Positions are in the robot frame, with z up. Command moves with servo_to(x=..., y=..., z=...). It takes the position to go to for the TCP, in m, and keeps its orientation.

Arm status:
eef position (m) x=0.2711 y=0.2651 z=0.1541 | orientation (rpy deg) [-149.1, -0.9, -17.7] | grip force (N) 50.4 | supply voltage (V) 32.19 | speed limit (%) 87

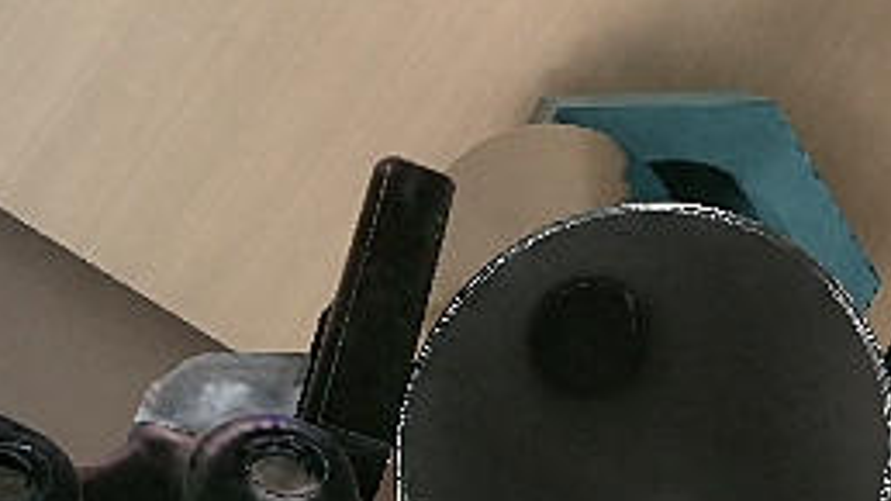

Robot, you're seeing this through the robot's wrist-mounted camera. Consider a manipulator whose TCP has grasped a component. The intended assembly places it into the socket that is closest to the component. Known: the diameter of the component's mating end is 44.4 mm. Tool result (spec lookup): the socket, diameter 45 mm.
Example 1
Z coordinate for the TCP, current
0.1541
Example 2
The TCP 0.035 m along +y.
servo_to(x=0.2711, y=0.3001, z=0.1541)
